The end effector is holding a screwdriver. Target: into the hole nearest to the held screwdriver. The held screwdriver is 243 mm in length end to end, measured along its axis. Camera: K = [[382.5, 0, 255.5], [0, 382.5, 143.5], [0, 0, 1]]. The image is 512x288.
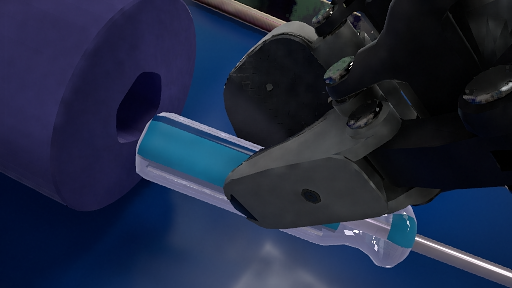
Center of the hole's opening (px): [140, 107]
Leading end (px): [145, 140]
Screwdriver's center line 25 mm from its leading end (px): [217, 167]
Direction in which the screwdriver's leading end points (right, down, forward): [-0.94, -0.35, 0.01]
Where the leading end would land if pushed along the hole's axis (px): [135, 135]
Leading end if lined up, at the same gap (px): [150, 112]

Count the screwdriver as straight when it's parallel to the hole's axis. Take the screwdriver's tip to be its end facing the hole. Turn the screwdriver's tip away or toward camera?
away

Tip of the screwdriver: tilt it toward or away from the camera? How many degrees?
Away, 8°

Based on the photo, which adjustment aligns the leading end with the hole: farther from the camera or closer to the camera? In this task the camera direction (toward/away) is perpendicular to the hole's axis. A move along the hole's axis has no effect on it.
Closer

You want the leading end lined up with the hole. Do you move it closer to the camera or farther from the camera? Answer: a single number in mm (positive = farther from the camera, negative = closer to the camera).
-5.4

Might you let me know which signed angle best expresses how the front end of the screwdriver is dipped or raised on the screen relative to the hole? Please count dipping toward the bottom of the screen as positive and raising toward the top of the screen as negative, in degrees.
+4°

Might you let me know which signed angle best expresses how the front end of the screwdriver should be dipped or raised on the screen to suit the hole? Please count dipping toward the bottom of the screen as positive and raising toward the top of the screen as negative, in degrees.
-4°
